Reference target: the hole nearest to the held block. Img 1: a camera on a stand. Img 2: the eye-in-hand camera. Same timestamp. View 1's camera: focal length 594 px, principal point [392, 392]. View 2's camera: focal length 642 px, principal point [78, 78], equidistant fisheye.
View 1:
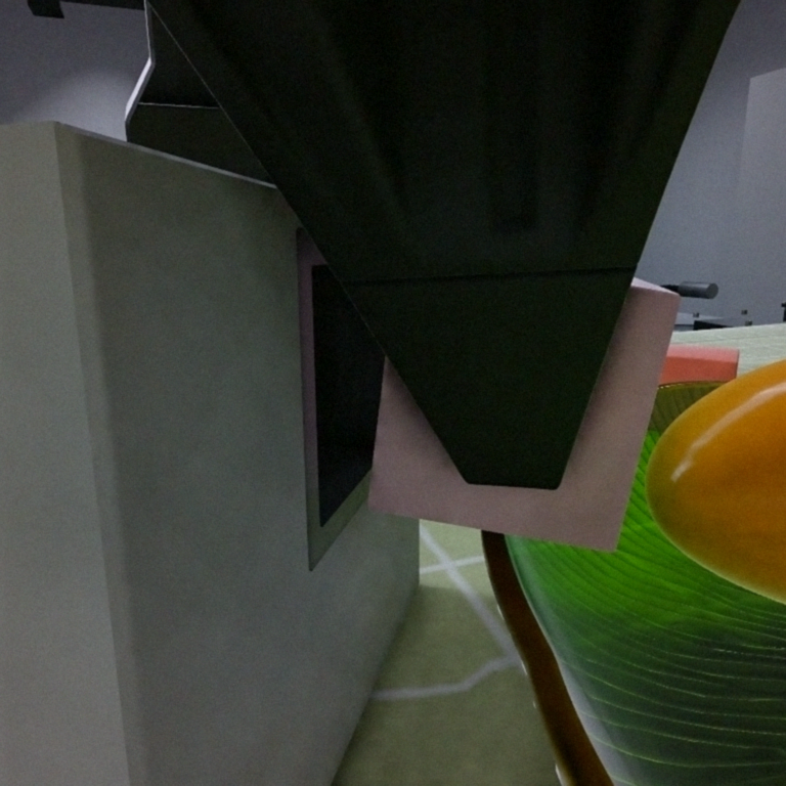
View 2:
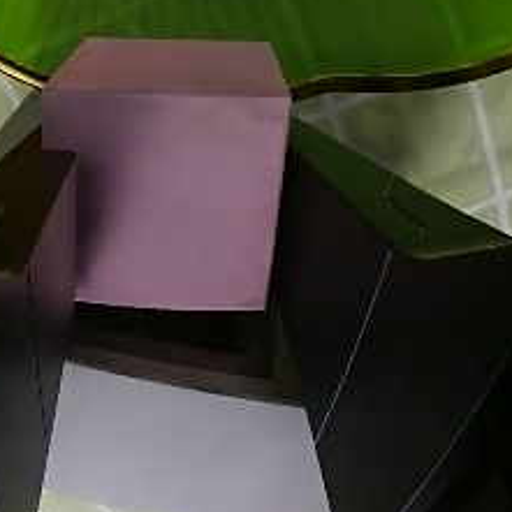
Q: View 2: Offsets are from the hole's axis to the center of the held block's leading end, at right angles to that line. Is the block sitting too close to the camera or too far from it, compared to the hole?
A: Too close
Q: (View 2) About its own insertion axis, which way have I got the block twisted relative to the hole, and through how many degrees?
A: Counterclockwise, through 3 degrees.
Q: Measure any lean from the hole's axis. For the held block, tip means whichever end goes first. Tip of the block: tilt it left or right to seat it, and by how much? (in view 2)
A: Left by 7°
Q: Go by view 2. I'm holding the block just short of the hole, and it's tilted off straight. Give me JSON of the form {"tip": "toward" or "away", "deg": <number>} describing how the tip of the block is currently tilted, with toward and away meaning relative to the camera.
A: {"tip": "toward", "deg": 8}
